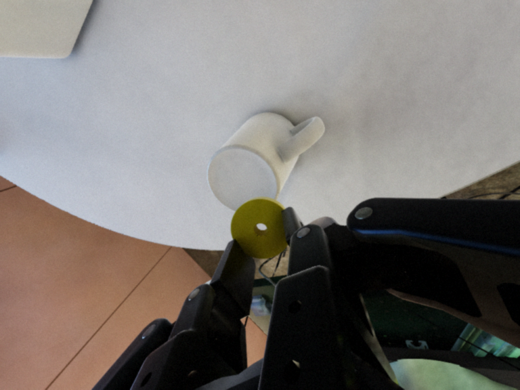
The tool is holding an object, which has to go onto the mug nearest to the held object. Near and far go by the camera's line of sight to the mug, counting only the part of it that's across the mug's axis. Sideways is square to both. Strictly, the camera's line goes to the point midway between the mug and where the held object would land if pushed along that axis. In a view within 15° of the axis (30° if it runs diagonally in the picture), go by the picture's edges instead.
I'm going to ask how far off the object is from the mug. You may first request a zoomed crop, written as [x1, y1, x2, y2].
[150, 100, 400, 350]
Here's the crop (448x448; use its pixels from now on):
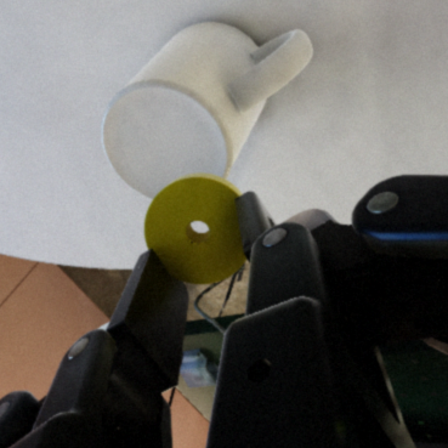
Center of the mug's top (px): (164, 149)
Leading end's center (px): (201, 222)
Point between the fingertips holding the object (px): (212, 248)
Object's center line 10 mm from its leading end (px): (198, 231)
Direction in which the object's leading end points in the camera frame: [0.12, -0.13, 0.98]
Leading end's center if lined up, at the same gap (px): (129, 196)
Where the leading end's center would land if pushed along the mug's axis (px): (220, 168)
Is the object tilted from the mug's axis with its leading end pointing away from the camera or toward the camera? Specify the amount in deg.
Away, 25 degrees
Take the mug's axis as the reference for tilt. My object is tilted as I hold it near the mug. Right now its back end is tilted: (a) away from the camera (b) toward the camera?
b
